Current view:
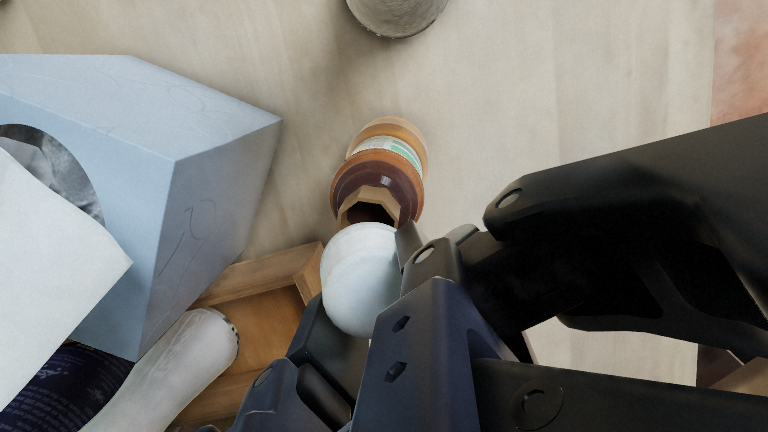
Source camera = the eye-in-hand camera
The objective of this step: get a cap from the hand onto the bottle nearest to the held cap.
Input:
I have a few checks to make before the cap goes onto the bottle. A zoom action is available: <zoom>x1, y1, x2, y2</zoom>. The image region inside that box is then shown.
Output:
<zoom>280, 190, 450, 360</zoom>
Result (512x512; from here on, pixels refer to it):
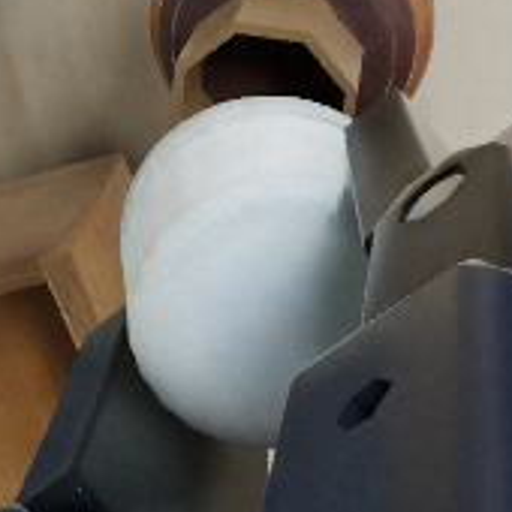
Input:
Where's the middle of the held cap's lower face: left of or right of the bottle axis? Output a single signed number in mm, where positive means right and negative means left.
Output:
+4
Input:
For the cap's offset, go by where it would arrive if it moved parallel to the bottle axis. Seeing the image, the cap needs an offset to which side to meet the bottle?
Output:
The left
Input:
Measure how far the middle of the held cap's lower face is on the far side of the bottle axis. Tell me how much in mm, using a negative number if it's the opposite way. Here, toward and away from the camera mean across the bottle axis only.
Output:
0
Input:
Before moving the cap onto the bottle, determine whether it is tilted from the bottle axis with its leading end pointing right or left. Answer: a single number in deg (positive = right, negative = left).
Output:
-11
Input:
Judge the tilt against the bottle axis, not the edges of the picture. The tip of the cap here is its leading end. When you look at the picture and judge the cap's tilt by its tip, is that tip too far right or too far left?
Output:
The tip is too far left.
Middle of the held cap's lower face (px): (266, 230)
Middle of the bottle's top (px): (261, 113)
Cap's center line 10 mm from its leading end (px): (274, 276)
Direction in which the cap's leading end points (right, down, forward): [-0.11, -0.32, 0.94]
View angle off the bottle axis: 23 deg
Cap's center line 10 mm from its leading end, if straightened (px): (254, 278)
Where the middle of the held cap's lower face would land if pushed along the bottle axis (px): (293, 125)
